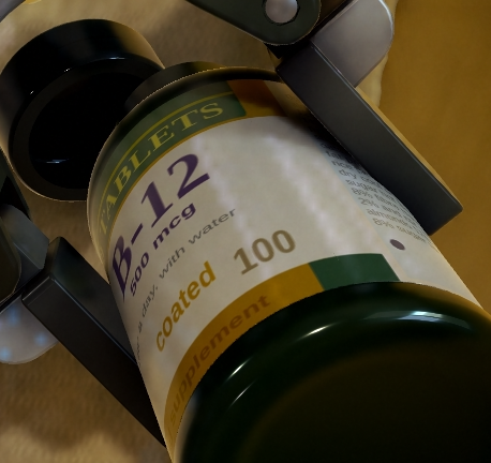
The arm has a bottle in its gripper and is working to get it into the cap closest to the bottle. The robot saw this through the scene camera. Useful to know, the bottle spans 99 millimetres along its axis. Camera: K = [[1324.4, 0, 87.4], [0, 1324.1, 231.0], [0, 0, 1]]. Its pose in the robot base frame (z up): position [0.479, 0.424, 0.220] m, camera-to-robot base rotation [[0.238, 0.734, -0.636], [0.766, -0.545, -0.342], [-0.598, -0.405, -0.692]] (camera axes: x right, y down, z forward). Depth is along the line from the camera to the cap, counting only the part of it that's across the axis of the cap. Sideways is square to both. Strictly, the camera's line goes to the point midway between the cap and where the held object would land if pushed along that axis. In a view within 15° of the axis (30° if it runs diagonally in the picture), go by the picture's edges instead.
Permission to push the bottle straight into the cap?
Not yet. Tilt the bottle's tail end 4° to the right and 15° further from the camera, pivoting on its leading end. Move the bottle 16.2 mm to the left and 6.5 mm further from the camera. Then push it straight in.
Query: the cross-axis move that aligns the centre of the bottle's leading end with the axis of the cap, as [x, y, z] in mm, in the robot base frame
[2.5, -17.1, -2.5]
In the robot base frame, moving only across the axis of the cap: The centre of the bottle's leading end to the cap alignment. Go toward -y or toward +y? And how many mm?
17.1 mm -y
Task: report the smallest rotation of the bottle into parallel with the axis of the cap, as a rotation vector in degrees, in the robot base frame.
[-2, 15, 0]
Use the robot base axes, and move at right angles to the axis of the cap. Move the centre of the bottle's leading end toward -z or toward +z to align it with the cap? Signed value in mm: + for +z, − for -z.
-2.5
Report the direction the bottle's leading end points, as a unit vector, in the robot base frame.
[-0.96, -0.14, -0.26]
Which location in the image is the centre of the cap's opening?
x=97, y=132
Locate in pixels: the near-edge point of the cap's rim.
x=66, y=87
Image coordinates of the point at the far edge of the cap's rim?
x=125, y=174
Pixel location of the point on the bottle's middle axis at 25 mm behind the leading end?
x=222, y=194
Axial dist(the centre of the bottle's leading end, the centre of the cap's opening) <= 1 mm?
no
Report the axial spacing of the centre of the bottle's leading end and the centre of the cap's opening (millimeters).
21.0
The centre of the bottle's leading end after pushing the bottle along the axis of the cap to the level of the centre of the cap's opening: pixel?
x=149, y=72
